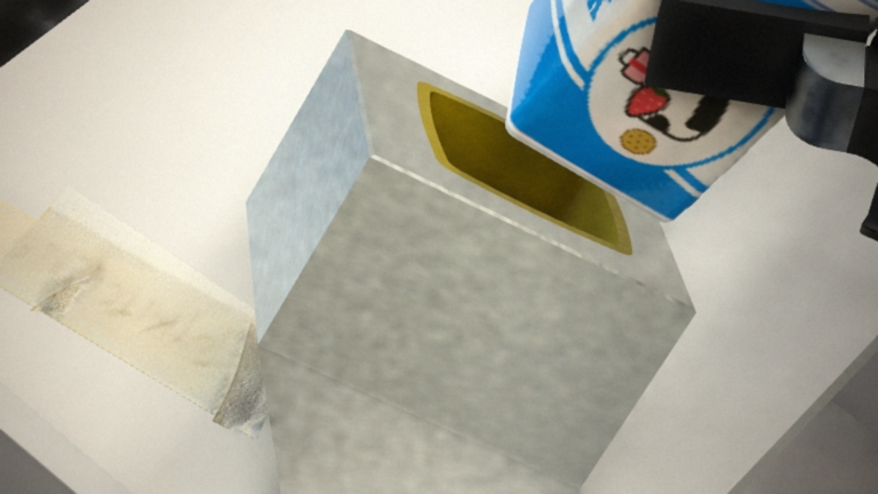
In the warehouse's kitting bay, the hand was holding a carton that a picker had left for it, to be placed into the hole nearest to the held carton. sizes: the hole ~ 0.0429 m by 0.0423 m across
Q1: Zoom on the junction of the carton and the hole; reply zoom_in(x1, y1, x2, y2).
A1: zoom_in(360, 0, 830, 470)
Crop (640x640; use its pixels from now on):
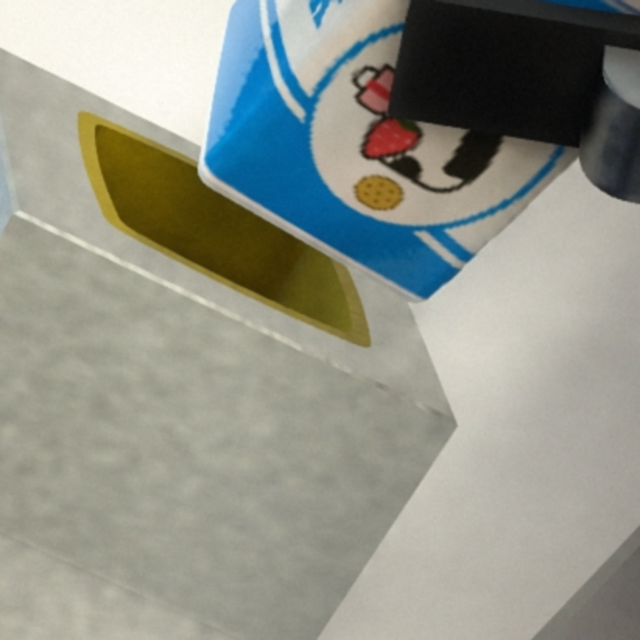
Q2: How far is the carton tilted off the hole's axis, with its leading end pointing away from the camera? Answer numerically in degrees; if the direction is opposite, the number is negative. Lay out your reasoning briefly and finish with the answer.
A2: If it were straight, the carton would be seen about 74° from end-on
It's seen about 54° from end-on
Its back end leans 74 - 54 = 20° toward the camera, so its leading end points away from the camera
Answer: 20
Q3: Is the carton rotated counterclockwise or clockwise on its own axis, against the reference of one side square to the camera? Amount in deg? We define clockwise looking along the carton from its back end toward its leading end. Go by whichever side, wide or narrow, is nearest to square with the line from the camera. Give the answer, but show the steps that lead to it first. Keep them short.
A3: Across its leading end, its midline runs from (206, 94) to (430, 224)
Square to the camera, that would run from (222, 65) to (417, 255)
So it's rolled about 23° counterclockwise
Answer: Counterclockwise, 23°
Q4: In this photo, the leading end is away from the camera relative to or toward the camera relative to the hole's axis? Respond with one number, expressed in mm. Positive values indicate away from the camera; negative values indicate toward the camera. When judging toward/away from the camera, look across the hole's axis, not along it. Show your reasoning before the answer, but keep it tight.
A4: Leading end at (319, 160), hole at (222, 226)
Gap along the axis ≈ 22.8 mm
Pushed straight in, it lands at (239, 288)
Its miss has a component of 42.9 px toward the camera
Scale that way ≈ 2.04 px/mm
Offset = 42.9 / 2.04 = 21.0 mm
Answer: -21.0
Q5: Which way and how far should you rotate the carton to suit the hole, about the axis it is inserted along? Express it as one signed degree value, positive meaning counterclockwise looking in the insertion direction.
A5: +2°
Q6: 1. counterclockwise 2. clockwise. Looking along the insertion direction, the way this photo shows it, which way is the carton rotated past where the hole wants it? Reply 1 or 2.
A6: 2
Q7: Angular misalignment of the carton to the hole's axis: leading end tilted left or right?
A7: Left
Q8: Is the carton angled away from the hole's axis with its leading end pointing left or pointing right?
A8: Left
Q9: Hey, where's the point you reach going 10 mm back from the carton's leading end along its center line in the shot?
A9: (359, 119)
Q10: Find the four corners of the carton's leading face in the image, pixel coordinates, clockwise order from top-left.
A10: (221, 9), (439, 137), (420, 315), (190, 184)
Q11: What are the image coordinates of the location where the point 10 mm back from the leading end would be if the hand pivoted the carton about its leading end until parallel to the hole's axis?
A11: (355, 103)
